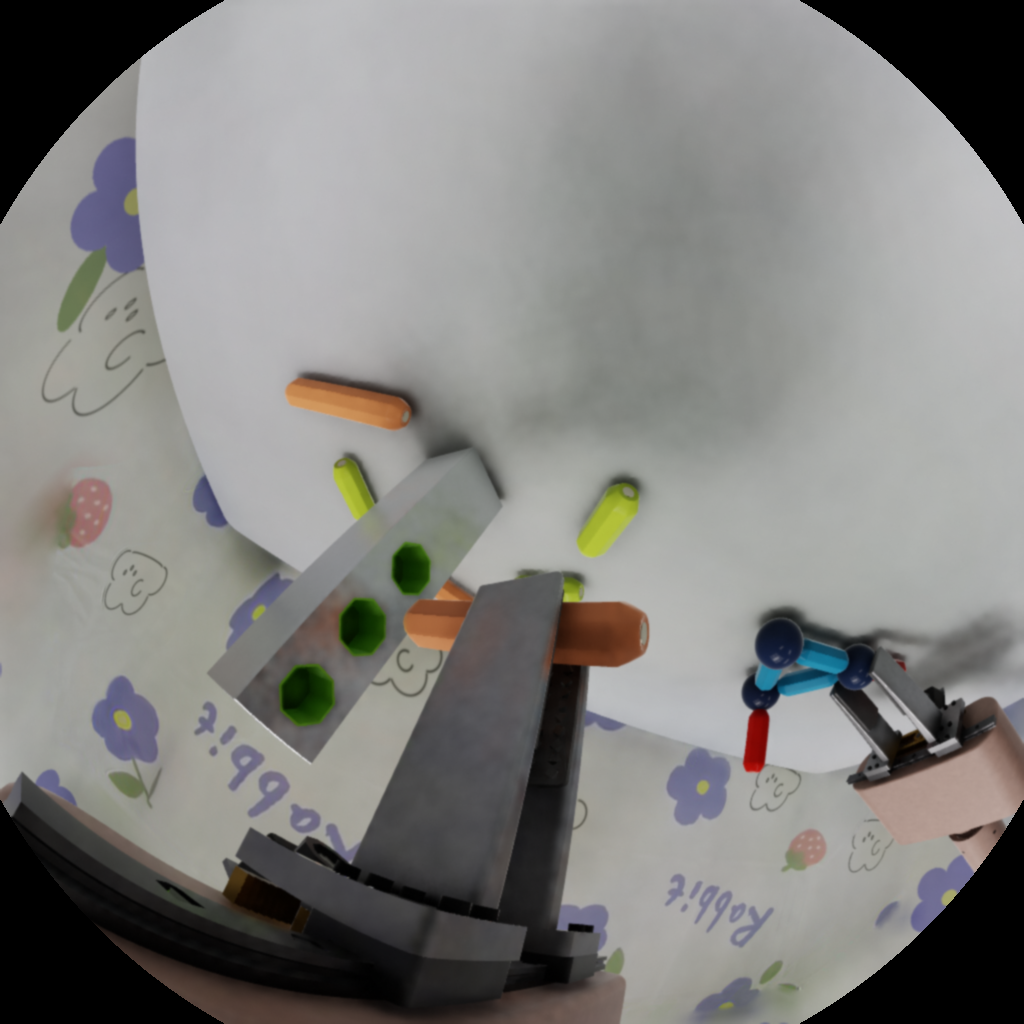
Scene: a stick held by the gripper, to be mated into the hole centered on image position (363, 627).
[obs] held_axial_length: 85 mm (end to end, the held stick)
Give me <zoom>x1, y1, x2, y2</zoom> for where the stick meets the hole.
<zoom>270, 540, 470, 740</zoom>
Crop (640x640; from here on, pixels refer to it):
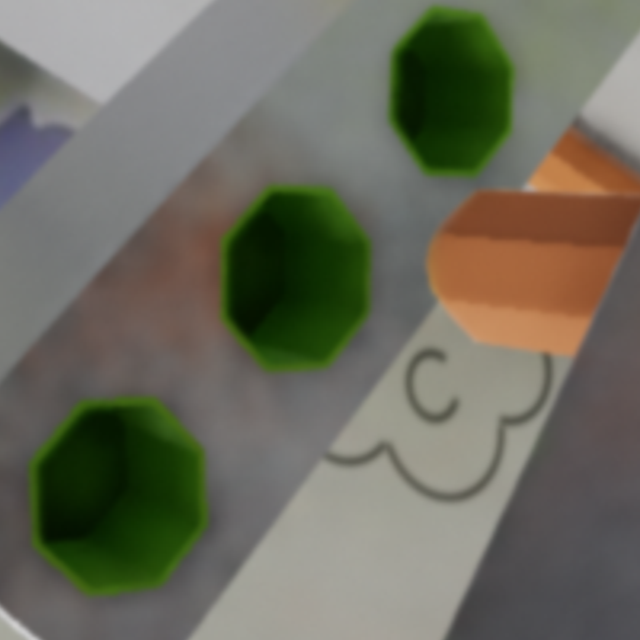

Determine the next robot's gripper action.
Move the stick 5 mm toward the bottom of the picture and 13 mm toward the viewer. Then push it straight in.

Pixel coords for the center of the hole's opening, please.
(298, 278)

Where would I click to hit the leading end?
(461, 261)

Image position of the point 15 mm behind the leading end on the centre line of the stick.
(554, 270)

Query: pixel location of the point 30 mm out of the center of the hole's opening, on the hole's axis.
(472, 306)

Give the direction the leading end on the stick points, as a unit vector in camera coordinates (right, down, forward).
[-0.83, 0.11, 0.55]

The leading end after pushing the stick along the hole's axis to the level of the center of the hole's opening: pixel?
(385, 252)

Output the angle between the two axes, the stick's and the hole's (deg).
0
